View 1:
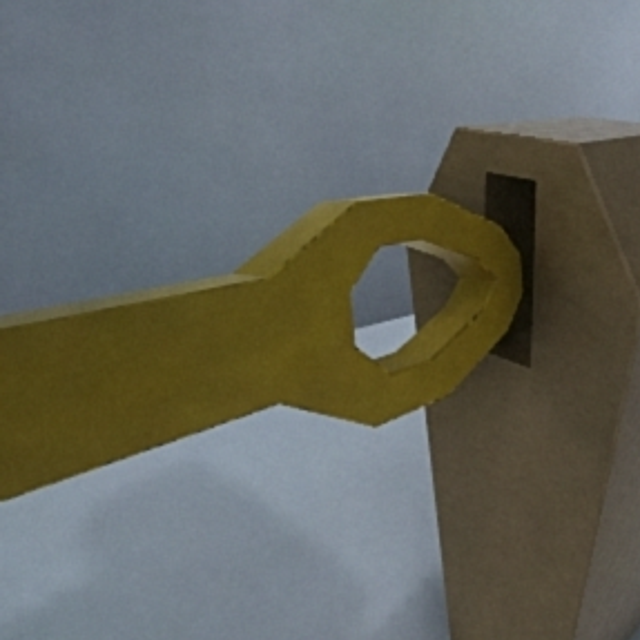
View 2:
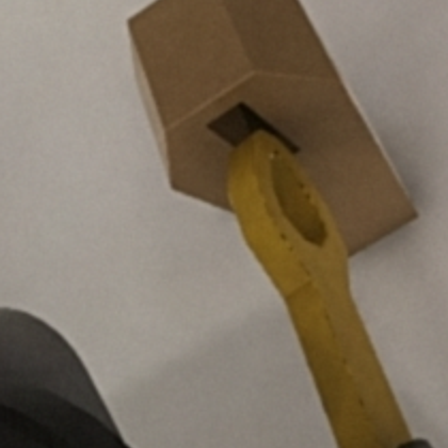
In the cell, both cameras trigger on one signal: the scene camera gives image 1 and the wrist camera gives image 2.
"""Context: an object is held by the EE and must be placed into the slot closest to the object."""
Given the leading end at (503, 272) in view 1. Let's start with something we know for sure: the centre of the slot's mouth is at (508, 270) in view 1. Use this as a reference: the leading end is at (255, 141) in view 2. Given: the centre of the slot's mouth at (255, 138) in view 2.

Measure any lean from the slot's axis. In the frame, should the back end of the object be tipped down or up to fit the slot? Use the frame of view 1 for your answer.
down

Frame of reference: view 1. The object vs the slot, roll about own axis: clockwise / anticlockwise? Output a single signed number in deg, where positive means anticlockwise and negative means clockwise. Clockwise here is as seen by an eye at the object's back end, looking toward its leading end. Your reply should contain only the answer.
10

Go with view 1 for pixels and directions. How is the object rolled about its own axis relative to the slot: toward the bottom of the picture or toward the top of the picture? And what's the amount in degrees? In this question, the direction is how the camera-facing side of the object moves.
up, 10°

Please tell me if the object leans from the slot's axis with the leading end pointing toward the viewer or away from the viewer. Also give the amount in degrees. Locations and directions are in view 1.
away, 1°

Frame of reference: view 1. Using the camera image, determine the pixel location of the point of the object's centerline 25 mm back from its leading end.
(373, 306)

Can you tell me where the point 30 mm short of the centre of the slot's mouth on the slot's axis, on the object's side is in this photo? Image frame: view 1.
(347, 323)

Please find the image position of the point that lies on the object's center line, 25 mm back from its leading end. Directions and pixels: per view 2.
(291, 230)

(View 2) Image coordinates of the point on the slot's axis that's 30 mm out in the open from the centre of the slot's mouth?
(301, 248)

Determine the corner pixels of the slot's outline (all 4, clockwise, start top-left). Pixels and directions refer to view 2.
(204, 125), (242, 101), (301, 149), (267, 171)

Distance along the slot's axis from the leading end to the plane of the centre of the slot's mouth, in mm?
0.8 mm

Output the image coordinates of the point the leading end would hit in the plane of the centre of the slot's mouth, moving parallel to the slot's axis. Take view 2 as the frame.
(254, 138)

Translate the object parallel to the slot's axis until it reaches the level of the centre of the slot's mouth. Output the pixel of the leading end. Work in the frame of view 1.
(507, 271)
